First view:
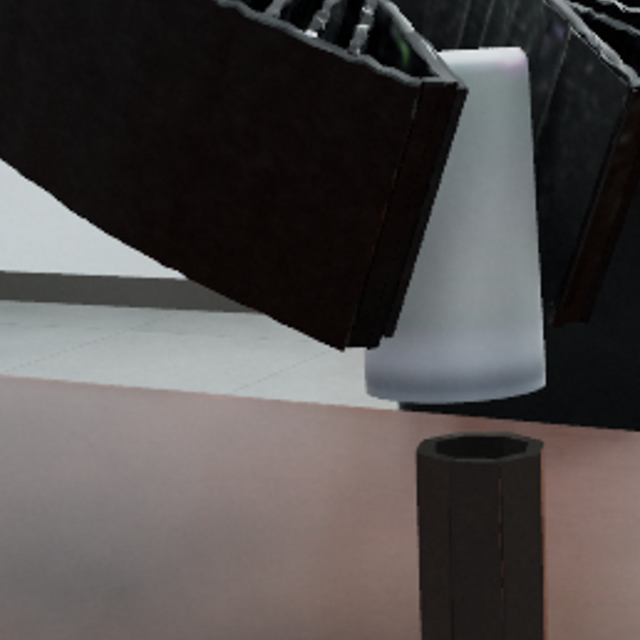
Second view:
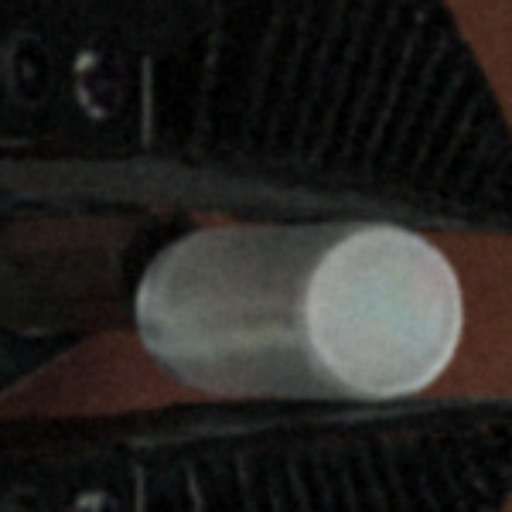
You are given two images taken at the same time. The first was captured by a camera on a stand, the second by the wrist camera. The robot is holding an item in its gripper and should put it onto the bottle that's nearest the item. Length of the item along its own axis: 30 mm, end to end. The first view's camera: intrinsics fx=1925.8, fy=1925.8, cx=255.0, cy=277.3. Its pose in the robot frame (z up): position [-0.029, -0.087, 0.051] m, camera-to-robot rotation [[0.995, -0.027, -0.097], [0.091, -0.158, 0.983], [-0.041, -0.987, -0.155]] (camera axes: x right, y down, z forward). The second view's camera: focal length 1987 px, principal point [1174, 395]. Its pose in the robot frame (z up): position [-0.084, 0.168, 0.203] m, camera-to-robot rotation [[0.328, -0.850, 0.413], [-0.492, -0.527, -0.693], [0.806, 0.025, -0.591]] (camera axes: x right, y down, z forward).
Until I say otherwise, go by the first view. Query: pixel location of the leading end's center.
[455, 386]
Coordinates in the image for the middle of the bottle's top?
[479, 446]
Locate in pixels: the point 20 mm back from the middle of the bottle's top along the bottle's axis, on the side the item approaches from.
[474, 232]
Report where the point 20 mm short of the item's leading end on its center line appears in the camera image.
[443, 165]
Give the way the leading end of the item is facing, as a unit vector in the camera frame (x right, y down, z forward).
[0.07, 0.99, 0.11]
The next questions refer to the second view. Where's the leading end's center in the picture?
[223, 311]
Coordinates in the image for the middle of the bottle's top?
[165, 271]
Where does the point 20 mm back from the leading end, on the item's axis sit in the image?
[327, 311]
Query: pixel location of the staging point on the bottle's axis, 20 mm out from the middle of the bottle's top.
[275, 268]
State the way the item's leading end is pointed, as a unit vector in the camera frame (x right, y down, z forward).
[-0.78, -0.03, 0.63]
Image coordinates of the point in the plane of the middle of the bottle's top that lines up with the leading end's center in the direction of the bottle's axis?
[187, 311]
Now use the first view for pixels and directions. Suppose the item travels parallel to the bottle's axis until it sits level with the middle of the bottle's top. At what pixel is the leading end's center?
[457, 457]
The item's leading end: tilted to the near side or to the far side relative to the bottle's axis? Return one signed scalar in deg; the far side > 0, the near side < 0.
-2
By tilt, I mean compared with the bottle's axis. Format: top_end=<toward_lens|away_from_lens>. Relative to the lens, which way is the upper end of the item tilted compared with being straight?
top_end=away_from_lens
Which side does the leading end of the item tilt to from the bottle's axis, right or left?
right
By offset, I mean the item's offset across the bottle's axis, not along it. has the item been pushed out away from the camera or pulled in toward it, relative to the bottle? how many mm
pulled in toward the camera, 4 mm
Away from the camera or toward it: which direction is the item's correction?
Away from the camera.
